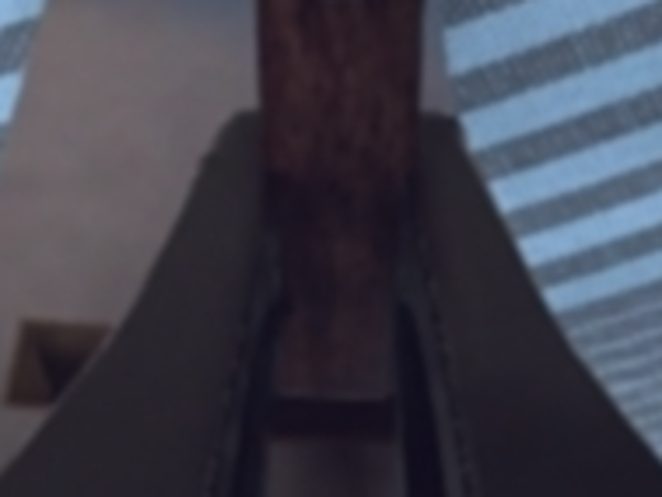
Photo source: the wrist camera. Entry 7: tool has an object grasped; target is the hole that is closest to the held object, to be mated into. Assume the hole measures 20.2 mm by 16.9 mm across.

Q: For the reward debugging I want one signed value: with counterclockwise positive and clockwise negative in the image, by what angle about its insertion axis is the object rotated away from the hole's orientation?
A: -3°
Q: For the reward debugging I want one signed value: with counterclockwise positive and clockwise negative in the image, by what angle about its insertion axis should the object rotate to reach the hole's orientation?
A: 3°
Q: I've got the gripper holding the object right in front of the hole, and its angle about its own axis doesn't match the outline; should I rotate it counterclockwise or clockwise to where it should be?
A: Rotate it 3° counterclockwise.
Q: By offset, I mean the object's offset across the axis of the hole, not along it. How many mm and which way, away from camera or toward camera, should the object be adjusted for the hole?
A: 3 mm away from the camera.
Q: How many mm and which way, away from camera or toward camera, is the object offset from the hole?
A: 3 mm toward the camera.
